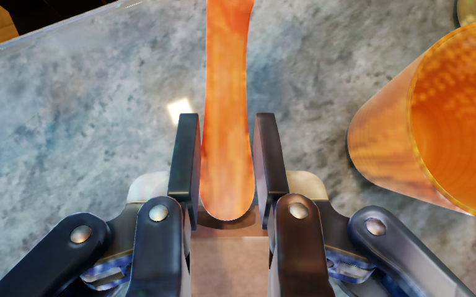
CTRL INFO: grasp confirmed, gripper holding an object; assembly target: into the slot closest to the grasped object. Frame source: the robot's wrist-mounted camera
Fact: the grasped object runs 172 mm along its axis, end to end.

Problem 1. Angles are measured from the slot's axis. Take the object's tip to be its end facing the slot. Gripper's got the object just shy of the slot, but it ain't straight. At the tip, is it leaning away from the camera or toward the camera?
Away
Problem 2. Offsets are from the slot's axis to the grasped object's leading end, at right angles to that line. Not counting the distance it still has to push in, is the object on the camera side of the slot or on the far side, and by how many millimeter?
On the camera side, 1.9 mm.
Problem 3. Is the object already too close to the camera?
Yes
